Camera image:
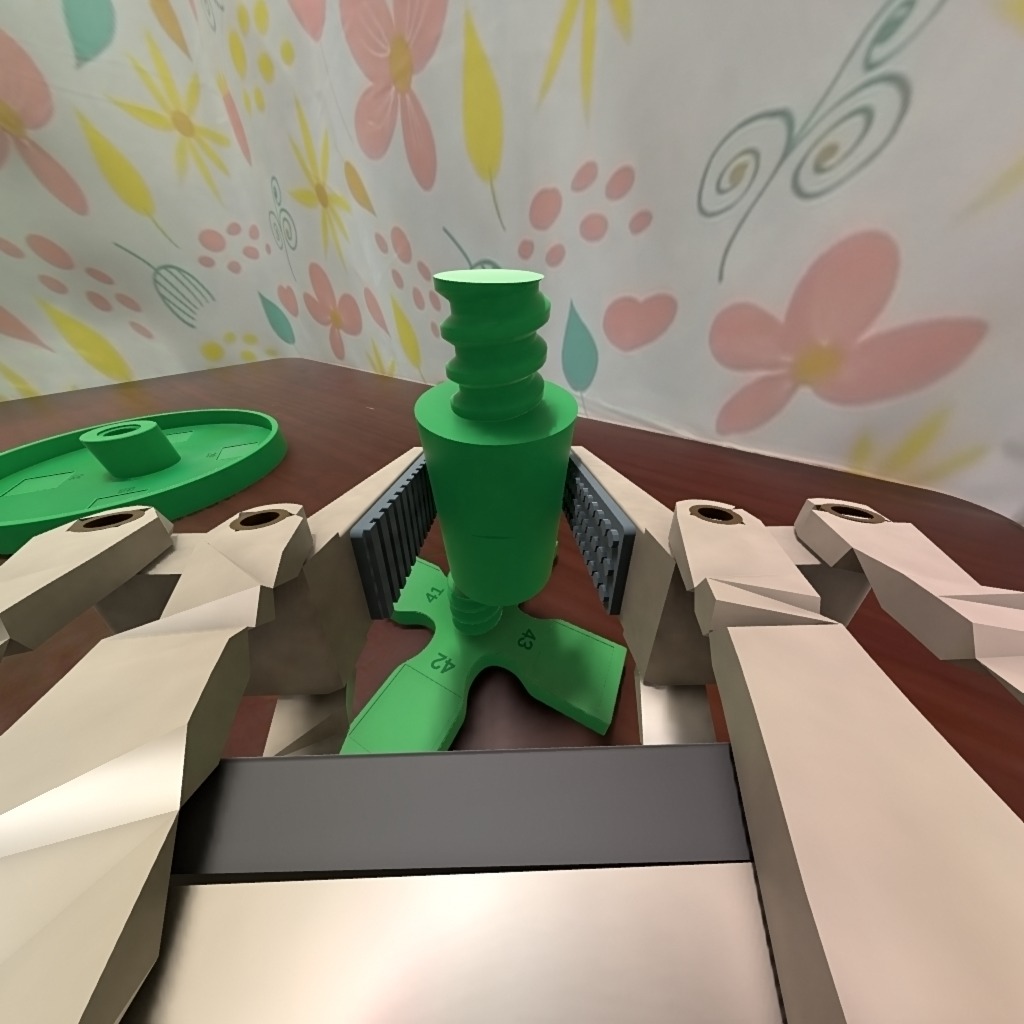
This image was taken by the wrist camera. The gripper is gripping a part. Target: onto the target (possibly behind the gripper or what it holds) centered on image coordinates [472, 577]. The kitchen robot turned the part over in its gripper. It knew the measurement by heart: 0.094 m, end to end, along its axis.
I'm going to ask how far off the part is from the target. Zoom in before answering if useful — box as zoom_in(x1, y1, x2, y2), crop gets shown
zoom_in(360, 370, 650, 660)
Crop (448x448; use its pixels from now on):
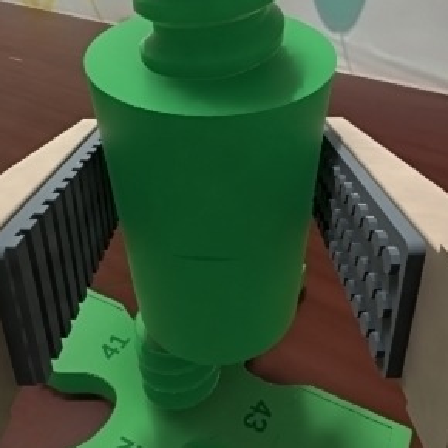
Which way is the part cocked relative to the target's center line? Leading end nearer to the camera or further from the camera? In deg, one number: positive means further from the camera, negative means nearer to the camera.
6
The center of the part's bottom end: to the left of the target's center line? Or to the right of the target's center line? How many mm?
right, 12.2 mm
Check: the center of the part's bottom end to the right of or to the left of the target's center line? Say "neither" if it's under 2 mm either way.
right
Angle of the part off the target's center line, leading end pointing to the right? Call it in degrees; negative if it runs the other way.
1
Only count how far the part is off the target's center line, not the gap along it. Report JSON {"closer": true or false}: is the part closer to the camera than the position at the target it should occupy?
{"closer": false}
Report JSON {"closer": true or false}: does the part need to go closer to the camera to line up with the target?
{"closer": true}
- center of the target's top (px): (174, 320)
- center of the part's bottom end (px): (218, 293)
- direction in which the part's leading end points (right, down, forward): [-0.01, 0.72, 0.69]
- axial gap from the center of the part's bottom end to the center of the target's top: 7.1 mm
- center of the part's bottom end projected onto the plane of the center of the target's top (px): (218, 311)
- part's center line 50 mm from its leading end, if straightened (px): (215, 121)
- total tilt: 6°
